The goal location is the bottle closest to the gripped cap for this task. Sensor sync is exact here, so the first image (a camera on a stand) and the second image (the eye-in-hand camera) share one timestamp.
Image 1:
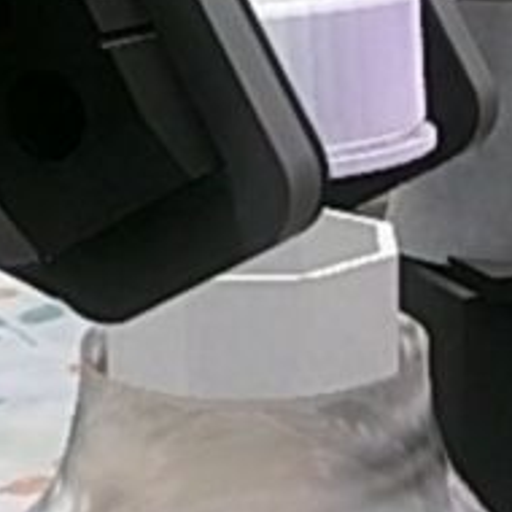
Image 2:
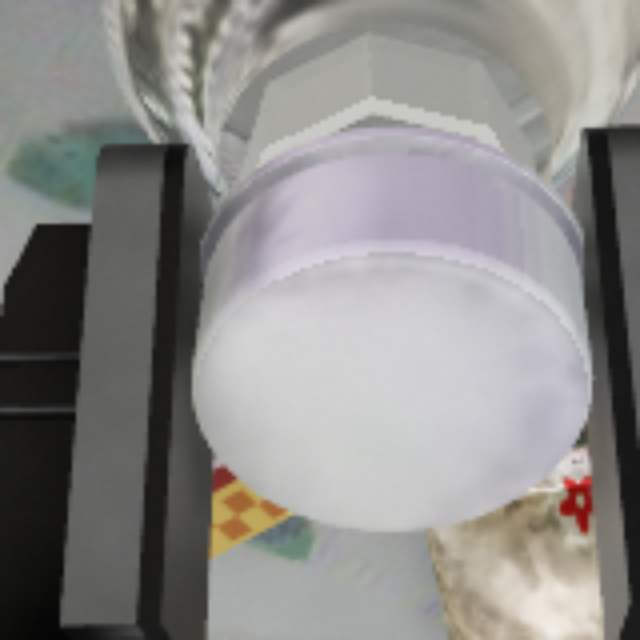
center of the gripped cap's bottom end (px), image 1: (248, 157)
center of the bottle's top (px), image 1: (252, 238)
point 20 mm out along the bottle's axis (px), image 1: (248, 3)
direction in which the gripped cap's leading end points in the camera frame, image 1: [0.08, 0.99, 0.11]
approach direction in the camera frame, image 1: [0.01, 0.99, 0.17]
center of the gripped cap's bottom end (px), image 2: (393, 281)
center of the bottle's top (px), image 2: (388, 230)
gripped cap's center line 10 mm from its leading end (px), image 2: (394, 369)
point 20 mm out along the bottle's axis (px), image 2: (392, 385)
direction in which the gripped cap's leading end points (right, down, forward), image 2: [-0.03, -0.60, 0.80]
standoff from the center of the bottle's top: 7.1 mm
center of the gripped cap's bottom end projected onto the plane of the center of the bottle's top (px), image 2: (392, 230)
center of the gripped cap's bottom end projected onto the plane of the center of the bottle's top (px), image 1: (249, 239)
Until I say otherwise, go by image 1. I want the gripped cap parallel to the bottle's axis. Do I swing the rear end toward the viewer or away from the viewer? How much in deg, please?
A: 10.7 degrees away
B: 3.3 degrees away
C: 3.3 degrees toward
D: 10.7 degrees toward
C
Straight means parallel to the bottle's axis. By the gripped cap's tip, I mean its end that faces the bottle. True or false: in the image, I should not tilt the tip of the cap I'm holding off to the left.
False
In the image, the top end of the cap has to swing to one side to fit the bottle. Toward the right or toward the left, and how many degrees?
Toward the right, 3.7°
